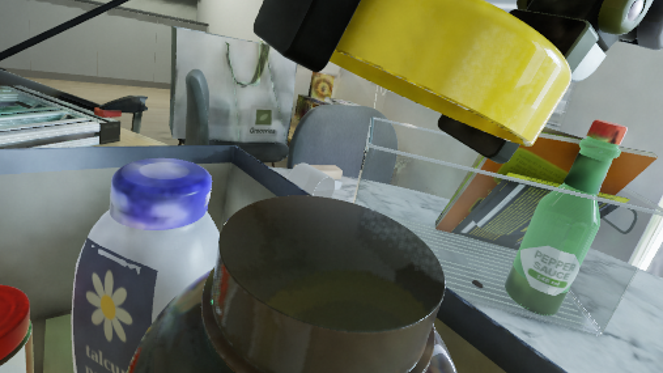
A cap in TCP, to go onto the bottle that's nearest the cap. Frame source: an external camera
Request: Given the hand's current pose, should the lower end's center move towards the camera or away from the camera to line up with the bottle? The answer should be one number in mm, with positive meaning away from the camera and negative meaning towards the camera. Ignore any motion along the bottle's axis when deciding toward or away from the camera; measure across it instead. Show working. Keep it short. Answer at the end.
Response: Lower end at (402, 91), bottle at (334, 243)
Gap along the axis ≈ 34.7 mm
Pushed straight on, it lands at (367, 226)
Its miss has a component of 24.9 px away from the camera
Scale that way ≈ 2.03 px/mm
Offset = 24.9 / 2.03 = 12.3 mm
=> -12.3

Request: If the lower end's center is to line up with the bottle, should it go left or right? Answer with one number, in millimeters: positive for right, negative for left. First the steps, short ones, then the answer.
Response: Lower end at (402, 91), bottle at (334, 243)
Gap along the axis ≈ 34.7 mm
Pushed straight on, it lands at (367, 226)
Its miss has a component of 27.7 px right
Scale that way ≈ 4.26 px/mm
Offset = 27.7 / 4.26 = 6.5 mm
=> -6.5

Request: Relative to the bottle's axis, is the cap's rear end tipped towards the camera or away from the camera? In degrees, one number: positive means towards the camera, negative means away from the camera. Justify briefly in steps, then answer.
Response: If it were straight, the cap would be seen about 85° from end-on
It's seen about 93° from end-on
Its rear end leans 93 - 85 = 8° away from the camera, so its lower end points towards the camera
=> -8

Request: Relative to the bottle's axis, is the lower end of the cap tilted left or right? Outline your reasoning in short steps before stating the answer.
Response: Lower end at (402, 91)
10 mm back along its center line: (423, 49)
If it were straight, that would be at (414, 45)
The difference has a component of 9.8 px right
At about 4.67 px/mm, that's 9.8 / 4.67 = 2.1 mm
Its rear end leans asin(2.1 / 10) = 12° that way, so its lower end points left
=> left

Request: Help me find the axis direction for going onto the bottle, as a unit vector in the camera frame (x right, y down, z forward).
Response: [-0.19, 0.94, 0.28]

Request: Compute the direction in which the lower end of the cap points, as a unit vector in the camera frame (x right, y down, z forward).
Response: [-0.41, 0.89, 0.19]
